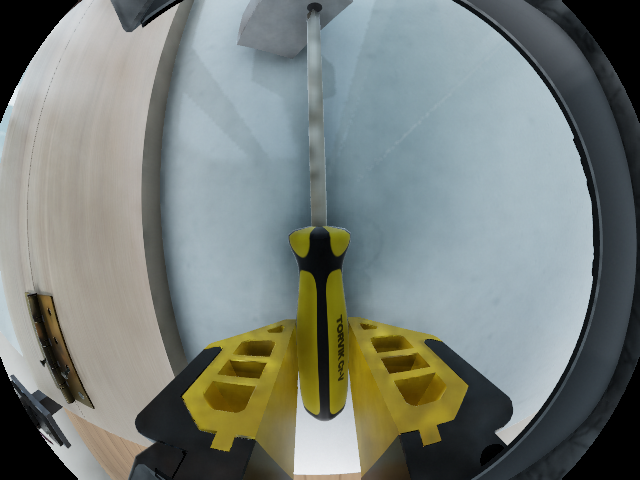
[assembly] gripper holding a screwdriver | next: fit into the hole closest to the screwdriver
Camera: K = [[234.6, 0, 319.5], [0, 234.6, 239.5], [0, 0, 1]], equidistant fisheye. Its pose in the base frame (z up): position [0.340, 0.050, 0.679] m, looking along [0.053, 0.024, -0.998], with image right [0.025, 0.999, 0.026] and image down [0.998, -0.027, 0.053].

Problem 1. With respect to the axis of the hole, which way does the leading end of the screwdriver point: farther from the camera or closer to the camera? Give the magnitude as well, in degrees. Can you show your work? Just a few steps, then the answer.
If it were straight, the screwdriver would be seen about 37° from end-on
It's seen about 43° from end-on
Its back end leans 43 - 37 = 6° farther from the camera, so its leading end points closer to the camera
So: 6° closer
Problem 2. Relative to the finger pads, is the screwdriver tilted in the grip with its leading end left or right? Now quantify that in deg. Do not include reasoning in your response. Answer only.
0°
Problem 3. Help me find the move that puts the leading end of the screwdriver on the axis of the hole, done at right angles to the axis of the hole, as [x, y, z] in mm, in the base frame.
[0.0, 0.7, 0.2]
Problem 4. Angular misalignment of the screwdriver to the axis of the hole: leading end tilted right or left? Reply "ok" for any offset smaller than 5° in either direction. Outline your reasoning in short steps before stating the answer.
Leading end at (313, 10)
50 mm back along its center line: (315, 108)
If it were straight, that would be at (315, 101)
The difference has a component of 0.0 px right
At about 3.03 px/mm, that's 0.0 / 3.03 = 0.0 mm
Its back end leans asin(0.0 / 50) = 0° that way
So: ok
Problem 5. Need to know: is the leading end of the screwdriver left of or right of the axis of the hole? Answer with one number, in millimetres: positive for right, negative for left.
-0.7
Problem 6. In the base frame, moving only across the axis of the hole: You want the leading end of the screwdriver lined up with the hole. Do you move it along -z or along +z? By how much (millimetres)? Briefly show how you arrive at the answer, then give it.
Move right ≈ 0.7 mm, along [0.00, 1.00, 0.02]
Move farther from the camera ≈ -0.2 mm, along [0.00, 0.02, -1.00]
z: 0.7 × 0.02 + -0.2 × -1.0 = 0.2 mm
So: 0.2 mm +z
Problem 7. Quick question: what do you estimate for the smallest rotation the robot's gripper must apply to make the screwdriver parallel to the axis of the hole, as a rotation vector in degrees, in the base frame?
[0, -6, 0]
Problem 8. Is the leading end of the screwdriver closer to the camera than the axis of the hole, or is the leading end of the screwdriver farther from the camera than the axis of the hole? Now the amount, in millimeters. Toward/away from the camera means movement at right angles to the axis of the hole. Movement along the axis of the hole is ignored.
0.2 mm farther
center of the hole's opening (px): (314, 7)
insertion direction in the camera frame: [-0.03, -1.00, -0.05]
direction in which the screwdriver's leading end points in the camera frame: [-0.03, -0.99, -0.16]
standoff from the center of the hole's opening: 2.0 mm
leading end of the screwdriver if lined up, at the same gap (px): (314, 10)
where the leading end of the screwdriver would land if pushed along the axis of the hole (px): (313, 7)
